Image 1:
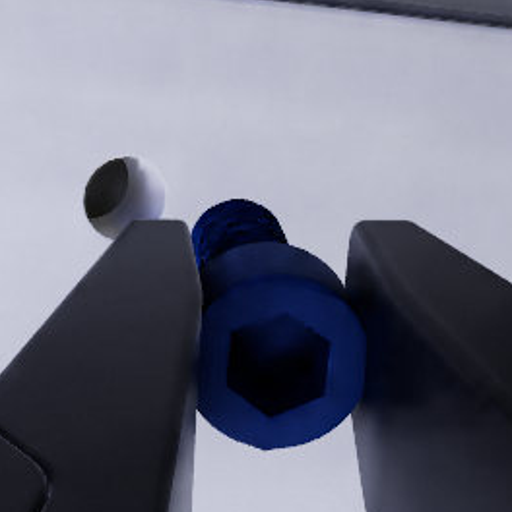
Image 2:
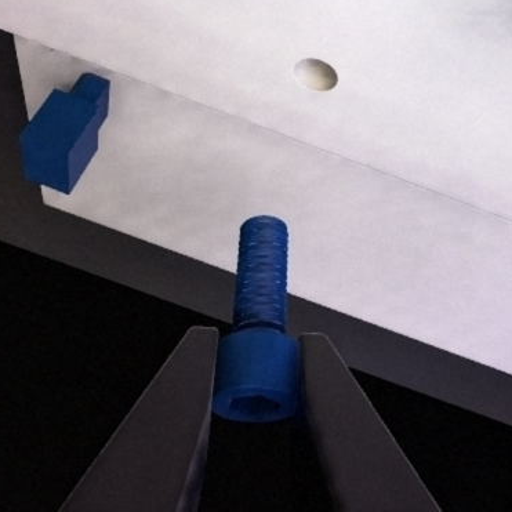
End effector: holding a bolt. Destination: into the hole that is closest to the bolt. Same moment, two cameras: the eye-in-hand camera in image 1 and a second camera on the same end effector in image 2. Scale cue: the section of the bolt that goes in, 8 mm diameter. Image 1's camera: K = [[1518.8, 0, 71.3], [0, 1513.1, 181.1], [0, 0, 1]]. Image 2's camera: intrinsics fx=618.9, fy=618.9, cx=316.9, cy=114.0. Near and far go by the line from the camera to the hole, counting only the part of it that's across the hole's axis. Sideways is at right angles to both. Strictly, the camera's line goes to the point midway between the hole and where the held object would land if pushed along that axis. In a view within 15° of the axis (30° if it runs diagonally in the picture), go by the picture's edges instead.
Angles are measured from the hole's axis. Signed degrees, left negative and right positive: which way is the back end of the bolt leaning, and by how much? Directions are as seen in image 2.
+14°

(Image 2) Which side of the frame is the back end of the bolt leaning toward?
Right

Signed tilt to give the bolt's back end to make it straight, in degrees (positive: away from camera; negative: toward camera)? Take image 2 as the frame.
+7°

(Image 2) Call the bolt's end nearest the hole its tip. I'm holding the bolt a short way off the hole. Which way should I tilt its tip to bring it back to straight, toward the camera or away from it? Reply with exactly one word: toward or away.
toward

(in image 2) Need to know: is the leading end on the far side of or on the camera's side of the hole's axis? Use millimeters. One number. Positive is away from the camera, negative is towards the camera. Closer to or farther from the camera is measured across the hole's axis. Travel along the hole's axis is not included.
+1.7
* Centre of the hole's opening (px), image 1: (125, 199)
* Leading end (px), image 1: (235, 242)
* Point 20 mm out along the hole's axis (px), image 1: (184, 231)
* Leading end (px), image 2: (264, 229)
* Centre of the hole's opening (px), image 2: (315, 75)
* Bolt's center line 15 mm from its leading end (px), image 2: (259, 313)
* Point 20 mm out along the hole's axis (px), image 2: (287, 151)
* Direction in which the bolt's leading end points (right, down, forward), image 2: [-0.02, -0.71, 0.70]
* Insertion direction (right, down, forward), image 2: [0.25, -0.73, 0.64]
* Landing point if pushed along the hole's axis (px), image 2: (317, 82)
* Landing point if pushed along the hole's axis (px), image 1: (119, 183)

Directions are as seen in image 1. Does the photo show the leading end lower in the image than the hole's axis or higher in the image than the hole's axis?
Higher

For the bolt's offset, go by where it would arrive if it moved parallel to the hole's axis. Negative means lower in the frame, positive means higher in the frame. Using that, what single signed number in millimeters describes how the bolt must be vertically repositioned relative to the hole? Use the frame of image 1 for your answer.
-1.2 mm
